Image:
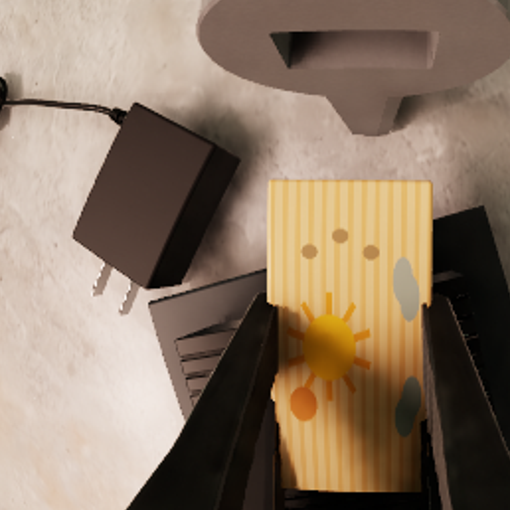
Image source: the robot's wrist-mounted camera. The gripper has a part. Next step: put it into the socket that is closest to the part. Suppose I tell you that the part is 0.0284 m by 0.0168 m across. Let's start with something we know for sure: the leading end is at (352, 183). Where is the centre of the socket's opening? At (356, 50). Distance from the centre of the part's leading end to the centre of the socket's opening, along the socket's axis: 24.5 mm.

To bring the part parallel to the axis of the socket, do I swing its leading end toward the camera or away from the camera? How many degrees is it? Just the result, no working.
Away, 3°
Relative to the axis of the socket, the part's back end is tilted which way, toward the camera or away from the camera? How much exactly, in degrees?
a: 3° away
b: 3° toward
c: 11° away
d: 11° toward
a
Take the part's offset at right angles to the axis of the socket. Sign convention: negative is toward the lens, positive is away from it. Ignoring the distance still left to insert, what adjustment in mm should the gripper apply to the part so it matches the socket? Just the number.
-4.6
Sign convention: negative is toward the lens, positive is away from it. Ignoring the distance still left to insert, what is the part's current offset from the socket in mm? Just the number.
4.6
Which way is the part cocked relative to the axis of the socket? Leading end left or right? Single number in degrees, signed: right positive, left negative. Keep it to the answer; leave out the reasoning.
0
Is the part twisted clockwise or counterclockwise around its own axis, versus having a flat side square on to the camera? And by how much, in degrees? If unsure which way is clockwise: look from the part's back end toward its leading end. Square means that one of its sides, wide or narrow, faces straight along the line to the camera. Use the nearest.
Counterclockwise, 4°
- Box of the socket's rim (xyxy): [268, 31, 440, 69]
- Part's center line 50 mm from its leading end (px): (352, 437)
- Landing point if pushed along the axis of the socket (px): (355, 60)
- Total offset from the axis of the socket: 4.6 mm
